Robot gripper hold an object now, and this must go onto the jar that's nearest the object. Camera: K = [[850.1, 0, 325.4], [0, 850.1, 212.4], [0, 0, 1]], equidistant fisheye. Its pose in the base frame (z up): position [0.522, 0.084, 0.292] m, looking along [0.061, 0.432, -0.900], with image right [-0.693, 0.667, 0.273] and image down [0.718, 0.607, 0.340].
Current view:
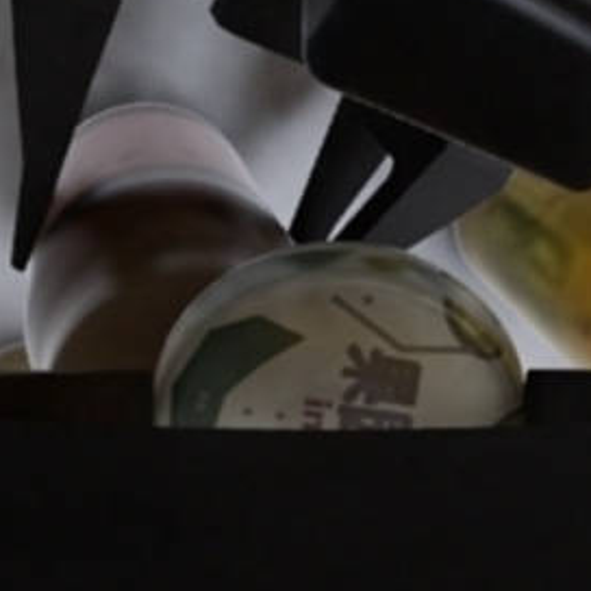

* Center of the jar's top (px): (195, 420)
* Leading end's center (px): (339, 415)
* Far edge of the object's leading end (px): (380, 554)
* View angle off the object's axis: 30 degrees
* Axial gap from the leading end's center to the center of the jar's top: 1.84 cm
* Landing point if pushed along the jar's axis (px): (309, 358)
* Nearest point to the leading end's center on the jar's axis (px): (212, 484)
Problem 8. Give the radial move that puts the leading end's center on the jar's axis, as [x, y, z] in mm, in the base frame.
[21.8, -7.5, 0.0]
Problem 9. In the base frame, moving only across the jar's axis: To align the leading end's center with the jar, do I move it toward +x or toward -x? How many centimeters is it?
+x, 2.18 cm
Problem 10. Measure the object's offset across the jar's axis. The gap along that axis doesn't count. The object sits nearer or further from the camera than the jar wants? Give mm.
Nearer, 3.9 mm.
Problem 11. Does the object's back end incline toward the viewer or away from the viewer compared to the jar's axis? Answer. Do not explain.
Toward
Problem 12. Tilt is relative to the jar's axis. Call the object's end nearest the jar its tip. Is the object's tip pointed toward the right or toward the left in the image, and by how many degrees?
Toward the right, 15°
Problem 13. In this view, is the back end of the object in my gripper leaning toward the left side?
Yes
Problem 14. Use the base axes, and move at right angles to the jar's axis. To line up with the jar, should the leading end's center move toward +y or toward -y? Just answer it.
-y
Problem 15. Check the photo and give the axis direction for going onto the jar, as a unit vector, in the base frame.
[0.00, 0.00, -1.00]
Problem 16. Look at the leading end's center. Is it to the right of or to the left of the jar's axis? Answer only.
Right
